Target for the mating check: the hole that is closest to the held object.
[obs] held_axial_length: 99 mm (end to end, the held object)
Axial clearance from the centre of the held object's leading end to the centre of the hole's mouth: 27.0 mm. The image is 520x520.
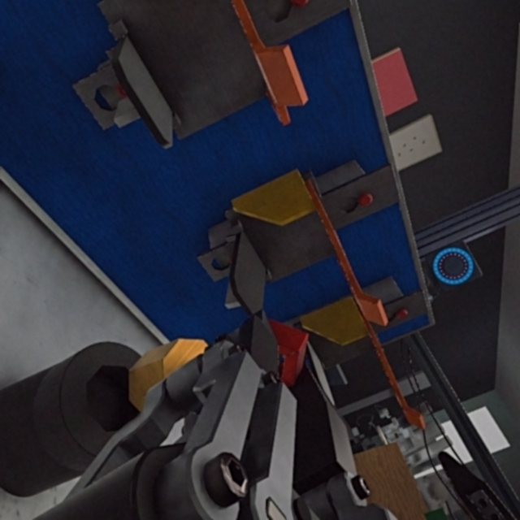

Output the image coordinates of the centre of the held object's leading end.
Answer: (158, 384)

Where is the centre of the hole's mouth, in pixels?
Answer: (116, 397)

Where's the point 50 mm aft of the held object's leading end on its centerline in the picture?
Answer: (219, 366)

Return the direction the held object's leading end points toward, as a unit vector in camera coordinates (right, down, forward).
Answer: [-0.68, 0.34, 0.65]

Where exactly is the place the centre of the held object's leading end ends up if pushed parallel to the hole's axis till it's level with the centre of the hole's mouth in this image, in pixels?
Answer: (126, 399)

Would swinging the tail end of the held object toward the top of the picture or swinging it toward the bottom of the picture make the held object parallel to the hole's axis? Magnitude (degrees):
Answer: Up, 4.5°

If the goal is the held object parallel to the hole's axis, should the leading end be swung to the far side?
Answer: No

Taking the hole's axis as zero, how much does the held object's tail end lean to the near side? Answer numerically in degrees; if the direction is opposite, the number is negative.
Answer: +10.7

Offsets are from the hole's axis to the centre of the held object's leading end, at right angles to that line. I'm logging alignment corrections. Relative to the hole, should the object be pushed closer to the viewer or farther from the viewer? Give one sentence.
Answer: It should be pushed closer to the viewer.

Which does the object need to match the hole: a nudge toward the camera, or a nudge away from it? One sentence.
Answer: It needs a nudge toward the camera.

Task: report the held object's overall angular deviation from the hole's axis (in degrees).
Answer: 11.6°
